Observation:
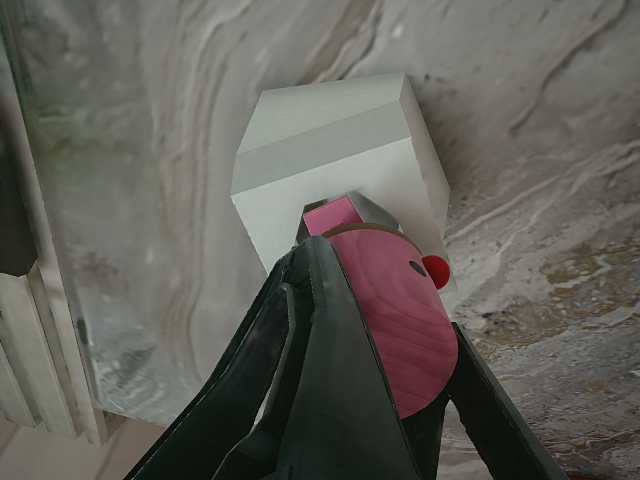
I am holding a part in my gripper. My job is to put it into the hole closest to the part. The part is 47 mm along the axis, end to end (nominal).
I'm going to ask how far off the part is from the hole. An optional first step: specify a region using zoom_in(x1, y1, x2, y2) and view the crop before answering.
zoom_in(230, 120, 460, 350)
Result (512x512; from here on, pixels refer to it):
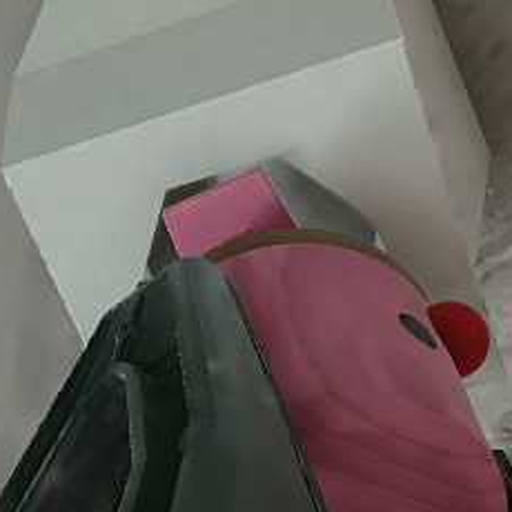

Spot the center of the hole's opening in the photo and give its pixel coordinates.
(265, 286)

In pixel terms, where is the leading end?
(262, 281)

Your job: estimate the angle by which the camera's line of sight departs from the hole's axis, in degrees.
34°

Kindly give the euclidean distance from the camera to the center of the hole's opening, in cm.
18.6 cm

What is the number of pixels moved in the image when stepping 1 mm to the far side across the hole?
7.0

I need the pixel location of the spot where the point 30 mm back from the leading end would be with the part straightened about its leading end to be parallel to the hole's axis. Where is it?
(284, 448)

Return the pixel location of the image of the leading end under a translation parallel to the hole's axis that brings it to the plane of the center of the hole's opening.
(260, 264)

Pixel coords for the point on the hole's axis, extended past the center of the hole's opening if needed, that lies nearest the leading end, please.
(268, 303)

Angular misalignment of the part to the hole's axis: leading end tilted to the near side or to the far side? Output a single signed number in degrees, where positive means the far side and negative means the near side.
+1

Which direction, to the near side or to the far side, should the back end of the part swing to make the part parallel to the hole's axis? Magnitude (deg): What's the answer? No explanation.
far side, 1°

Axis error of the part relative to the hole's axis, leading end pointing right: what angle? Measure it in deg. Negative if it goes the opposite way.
-4

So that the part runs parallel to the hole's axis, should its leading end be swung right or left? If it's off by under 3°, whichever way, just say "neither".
right

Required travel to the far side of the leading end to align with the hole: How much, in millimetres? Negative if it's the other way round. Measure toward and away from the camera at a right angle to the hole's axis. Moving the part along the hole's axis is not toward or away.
+3.1

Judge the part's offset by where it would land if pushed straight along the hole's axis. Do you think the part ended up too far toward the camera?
Yes
